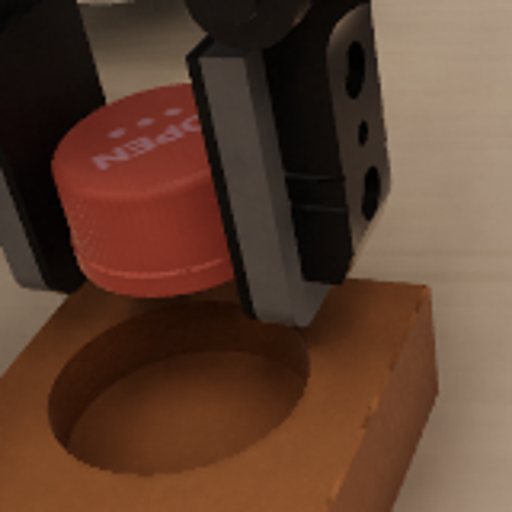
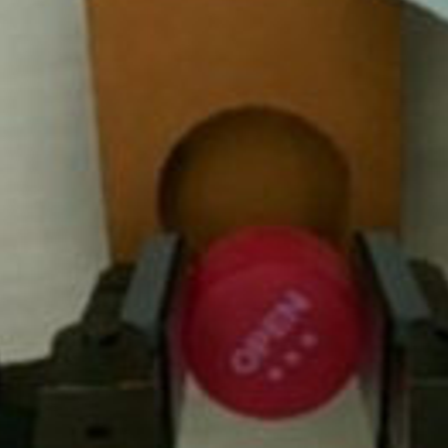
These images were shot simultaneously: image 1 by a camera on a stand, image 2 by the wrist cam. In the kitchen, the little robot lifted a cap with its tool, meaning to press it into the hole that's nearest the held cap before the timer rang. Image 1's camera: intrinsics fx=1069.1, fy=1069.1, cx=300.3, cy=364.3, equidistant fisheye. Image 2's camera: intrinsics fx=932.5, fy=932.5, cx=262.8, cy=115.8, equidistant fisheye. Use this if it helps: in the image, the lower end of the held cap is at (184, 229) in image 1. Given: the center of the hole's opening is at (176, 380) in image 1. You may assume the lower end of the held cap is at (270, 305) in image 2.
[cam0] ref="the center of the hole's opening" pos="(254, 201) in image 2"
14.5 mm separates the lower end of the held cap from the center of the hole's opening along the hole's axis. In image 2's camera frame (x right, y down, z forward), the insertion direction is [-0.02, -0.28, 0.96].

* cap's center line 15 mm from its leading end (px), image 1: (158, 130)
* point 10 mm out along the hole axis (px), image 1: (159, 318)
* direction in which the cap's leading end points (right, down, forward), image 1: [0.15, 0.74, 0.65]
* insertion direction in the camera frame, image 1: [0.14, 0.77, 0.62]
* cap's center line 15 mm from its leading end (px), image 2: (272, 347)
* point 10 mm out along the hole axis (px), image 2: (255, 223)
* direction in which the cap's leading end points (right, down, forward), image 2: [-0.01, -0.23, 0.97]
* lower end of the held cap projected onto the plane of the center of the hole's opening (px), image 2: (268, 269)
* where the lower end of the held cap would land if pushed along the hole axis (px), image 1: (205, 317)
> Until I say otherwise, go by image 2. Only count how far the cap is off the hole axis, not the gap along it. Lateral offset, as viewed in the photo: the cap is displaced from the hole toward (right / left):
Right
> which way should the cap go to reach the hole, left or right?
left
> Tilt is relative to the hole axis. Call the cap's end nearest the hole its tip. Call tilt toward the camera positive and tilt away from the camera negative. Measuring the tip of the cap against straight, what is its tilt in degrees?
-2.6°
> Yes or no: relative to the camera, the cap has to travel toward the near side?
Yes
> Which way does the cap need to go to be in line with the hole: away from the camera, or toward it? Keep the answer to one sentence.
It needs to go toward the camera.
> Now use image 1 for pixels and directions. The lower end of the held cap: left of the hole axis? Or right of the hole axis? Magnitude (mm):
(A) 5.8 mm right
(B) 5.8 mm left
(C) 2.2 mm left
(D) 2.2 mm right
A
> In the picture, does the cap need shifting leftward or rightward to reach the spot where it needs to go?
It needs shifting leftward.
